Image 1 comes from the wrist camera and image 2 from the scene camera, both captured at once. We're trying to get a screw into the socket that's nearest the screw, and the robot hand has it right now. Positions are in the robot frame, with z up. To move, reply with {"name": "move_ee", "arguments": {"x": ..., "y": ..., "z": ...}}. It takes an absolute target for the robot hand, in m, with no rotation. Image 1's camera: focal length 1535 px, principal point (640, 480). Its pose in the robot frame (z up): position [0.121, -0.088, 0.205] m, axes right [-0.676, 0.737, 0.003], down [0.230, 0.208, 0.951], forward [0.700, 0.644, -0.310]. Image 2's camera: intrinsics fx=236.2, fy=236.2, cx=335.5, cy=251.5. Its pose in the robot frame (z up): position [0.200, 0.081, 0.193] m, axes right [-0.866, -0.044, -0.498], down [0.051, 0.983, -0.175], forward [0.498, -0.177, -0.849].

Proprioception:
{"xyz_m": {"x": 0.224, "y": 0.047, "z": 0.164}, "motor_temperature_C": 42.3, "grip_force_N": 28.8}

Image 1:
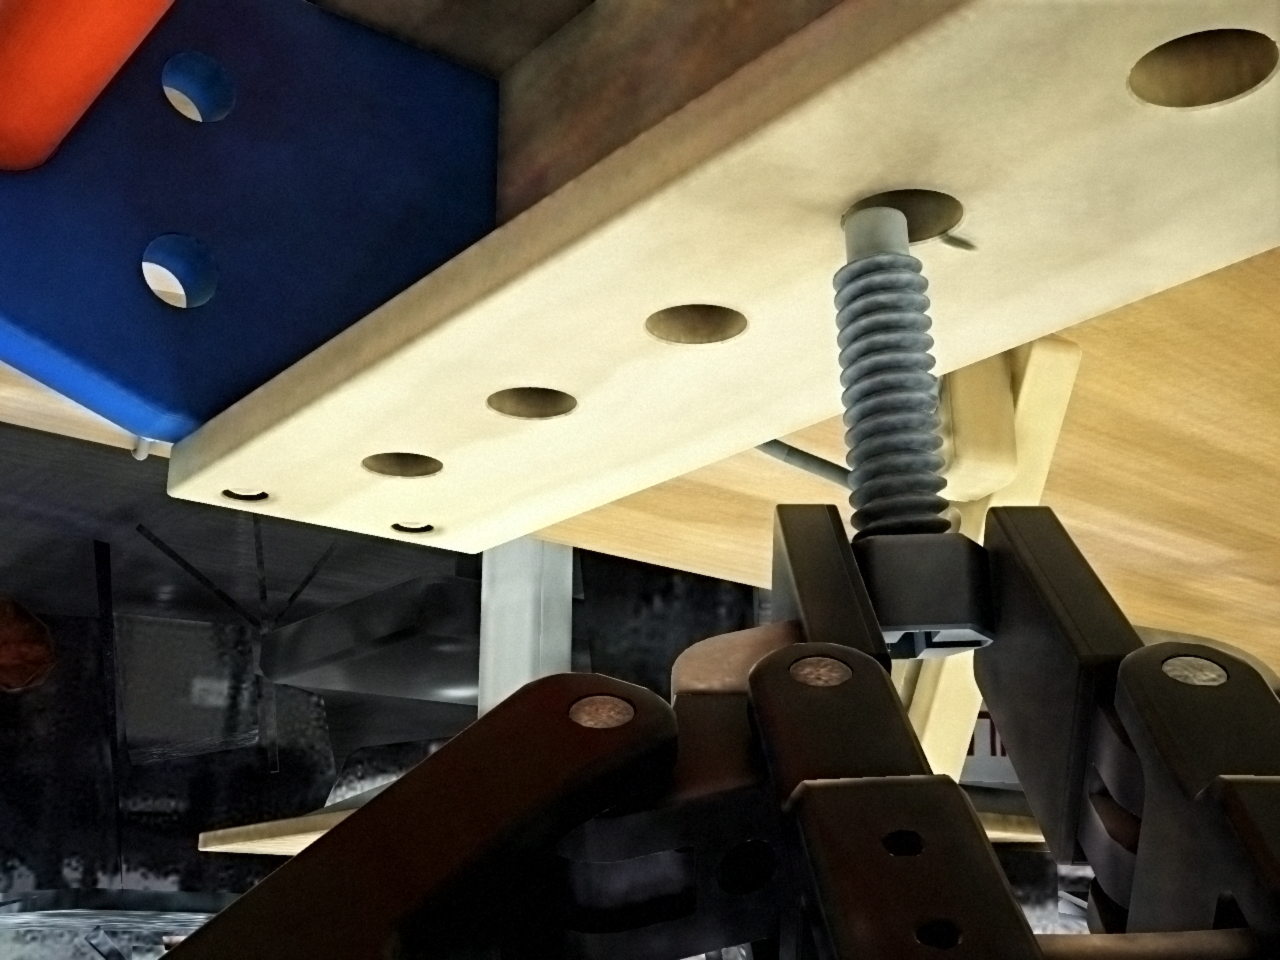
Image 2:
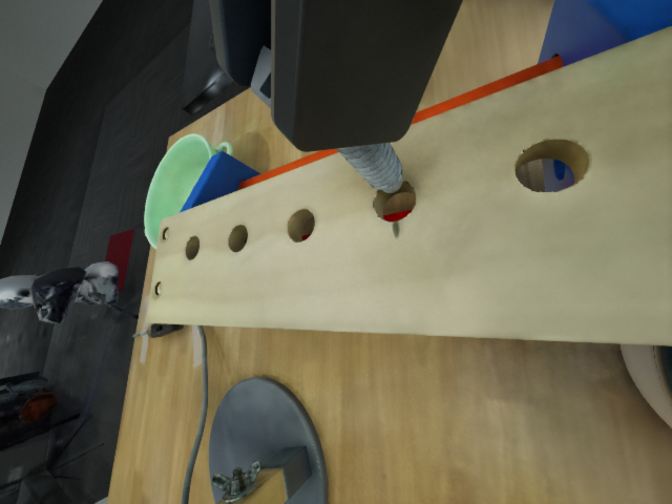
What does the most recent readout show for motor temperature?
42.3 C

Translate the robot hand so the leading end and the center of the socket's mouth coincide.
{"name": "move_ee", "arguments": {"x": 0.224, "y": 0.052, "z": 0.162}}

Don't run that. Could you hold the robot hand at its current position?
{"name": "move_ee", "arguments": {"x": 0.224, "y": 0.047, "z": 0.164}}
